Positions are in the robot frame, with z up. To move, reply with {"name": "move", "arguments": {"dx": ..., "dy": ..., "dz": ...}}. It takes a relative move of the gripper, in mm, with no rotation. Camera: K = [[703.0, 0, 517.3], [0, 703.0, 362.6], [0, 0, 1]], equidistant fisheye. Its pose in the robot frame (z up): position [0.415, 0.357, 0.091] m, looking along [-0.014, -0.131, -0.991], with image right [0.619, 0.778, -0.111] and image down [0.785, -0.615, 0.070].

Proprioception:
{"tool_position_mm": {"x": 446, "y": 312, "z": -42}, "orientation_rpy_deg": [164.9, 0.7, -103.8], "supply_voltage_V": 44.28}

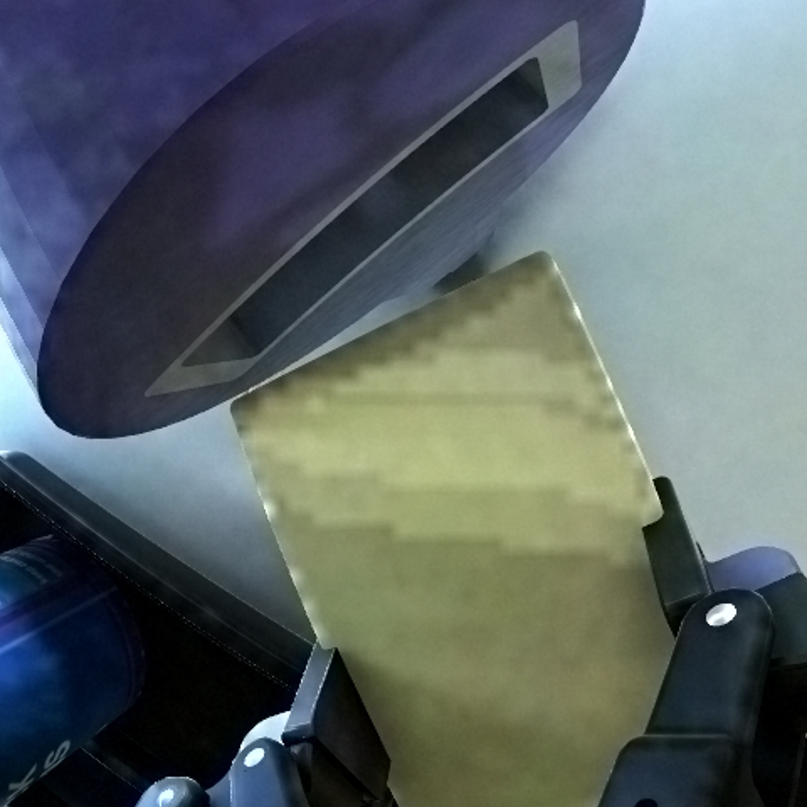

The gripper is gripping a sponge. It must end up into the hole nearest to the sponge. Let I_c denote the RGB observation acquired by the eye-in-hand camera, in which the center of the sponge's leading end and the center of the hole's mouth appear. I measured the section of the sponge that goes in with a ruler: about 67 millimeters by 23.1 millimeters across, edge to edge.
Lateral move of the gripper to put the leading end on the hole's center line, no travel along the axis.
{"name": "move", "arguments": {"dx": 0, "dy": 13, "dz": 20}}
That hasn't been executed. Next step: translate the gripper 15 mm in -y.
{"name": "move", "arguments": {"dx": 0, "dy": -15, "dz": 0}}
